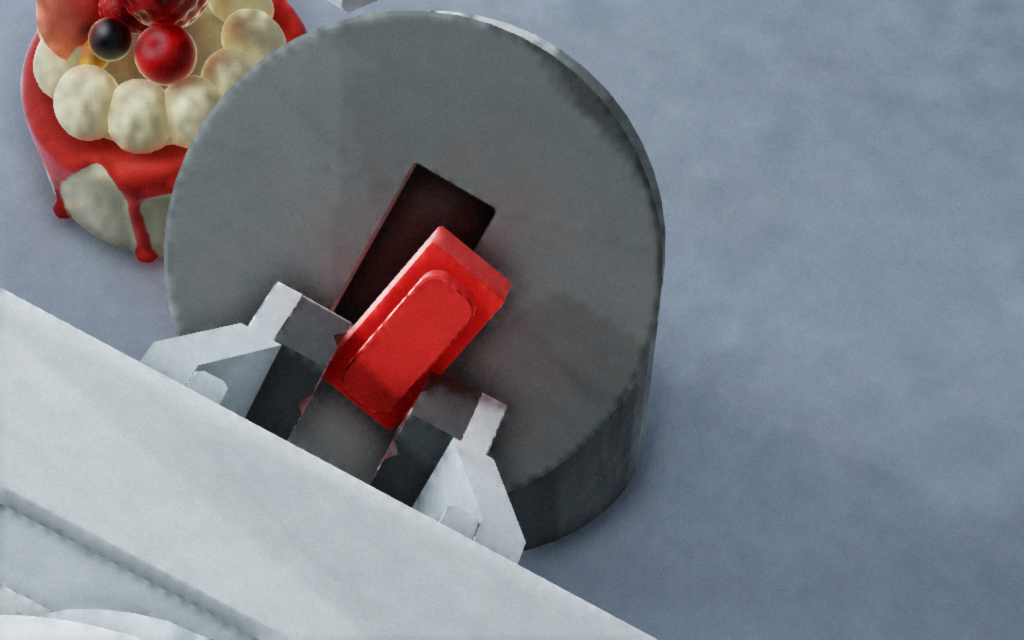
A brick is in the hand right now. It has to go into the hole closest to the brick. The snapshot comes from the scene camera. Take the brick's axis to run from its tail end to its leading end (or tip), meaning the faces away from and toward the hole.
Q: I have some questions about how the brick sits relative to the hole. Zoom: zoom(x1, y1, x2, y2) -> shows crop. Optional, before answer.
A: zoom(290, 70, 800, 580)
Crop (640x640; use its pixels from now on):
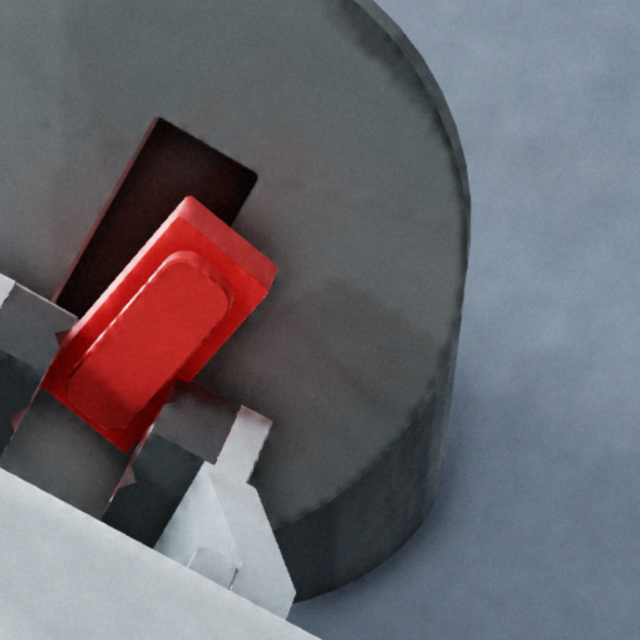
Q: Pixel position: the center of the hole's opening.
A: (151, 244)
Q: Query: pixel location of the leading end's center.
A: (162, 313)
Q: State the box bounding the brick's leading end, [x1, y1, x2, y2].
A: [48, 193, 279, 429]
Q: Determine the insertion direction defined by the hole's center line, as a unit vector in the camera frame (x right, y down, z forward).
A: [0.09, -0.14, 0.99]
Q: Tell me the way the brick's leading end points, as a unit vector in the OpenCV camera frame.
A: [0.11, -0.32, 0.94]
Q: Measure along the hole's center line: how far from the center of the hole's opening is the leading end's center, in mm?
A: Unclear from nearly end-on: about 1 to 40 mm. A look from the side would help.
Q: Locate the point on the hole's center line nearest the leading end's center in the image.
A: (145, 249)
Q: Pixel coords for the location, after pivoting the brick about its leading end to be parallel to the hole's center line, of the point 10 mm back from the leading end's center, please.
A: (153, 323)
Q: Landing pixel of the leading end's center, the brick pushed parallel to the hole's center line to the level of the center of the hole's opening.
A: (168, 307)
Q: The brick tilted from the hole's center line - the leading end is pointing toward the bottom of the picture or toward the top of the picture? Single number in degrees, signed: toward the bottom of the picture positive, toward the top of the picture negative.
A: -10.3
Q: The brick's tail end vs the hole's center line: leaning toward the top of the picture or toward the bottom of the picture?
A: Down
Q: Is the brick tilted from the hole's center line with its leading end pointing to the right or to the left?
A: Right
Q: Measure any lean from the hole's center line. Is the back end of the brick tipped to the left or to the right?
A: left
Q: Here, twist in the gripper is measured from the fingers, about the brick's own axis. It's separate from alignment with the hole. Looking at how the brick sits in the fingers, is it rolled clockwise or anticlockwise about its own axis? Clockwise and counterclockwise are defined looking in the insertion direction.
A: Clockwise
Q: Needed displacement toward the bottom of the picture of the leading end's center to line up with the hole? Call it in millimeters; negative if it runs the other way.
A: -8.8
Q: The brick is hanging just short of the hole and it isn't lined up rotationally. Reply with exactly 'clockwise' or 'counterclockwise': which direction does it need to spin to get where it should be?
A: counterclockwise
